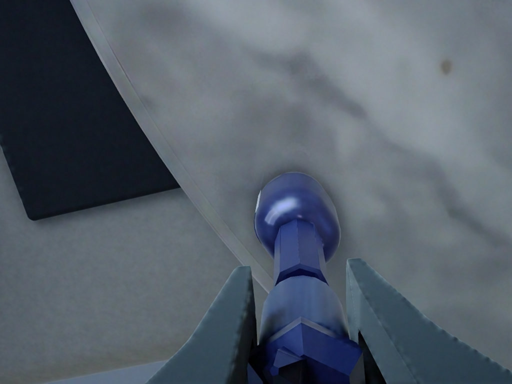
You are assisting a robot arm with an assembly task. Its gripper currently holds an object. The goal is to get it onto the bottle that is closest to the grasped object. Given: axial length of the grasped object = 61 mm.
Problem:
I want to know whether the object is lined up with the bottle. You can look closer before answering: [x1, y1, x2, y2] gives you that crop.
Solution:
[230, 194, 420, 384]
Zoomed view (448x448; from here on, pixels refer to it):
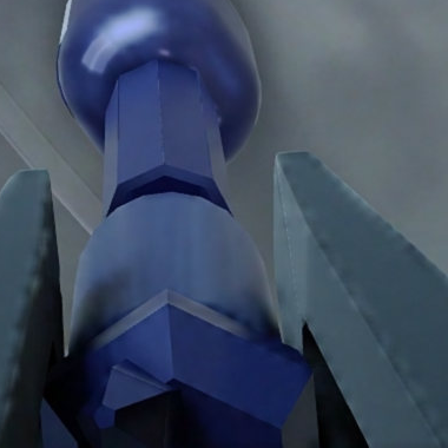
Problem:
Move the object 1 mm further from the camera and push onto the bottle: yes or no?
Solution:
No. Swing the object's tail end 14.5 deg further from the camera, pivoting on its leading end. Then make that move, and push it straight on.
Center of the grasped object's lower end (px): (170, 284)
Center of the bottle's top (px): (168, 224)
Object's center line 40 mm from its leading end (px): (178, 415)
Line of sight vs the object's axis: 14.7 deg
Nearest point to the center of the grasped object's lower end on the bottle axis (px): (170, 288)
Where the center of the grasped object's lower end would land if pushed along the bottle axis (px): (167, 220)
